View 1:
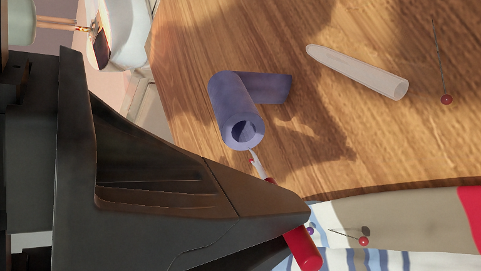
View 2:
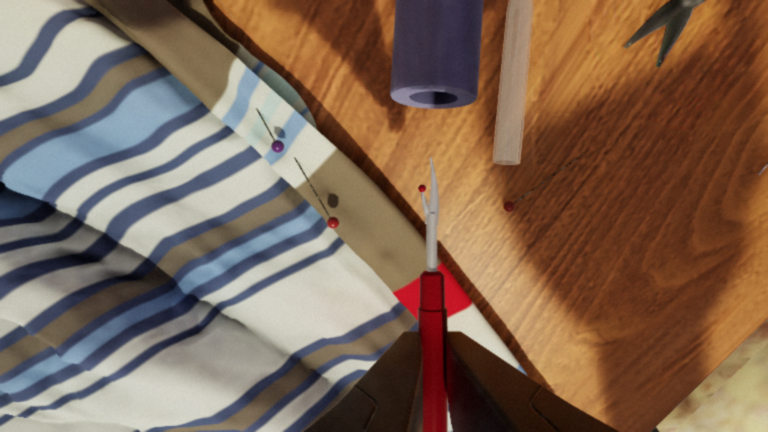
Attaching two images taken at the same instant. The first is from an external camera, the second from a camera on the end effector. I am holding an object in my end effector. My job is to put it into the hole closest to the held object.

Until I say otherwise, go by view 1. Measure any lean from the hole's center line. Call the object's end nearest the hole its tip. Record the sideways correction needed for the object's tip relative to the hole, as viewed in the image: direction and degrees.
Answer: Right, 3.4°
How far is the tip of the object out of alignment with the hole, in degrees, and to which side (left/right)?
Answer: 3.4 degrees, left
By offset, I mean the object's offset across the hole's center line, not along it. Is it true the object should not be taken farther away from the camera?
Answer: No
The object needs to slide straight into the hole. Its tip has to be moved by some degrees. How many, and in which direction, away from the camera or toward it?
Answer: 2.8 degrees, toward the camera.
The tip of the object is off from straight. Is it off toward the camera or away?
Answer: away
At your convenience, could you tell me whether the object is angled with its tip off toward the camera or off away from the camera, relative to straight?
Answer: Away
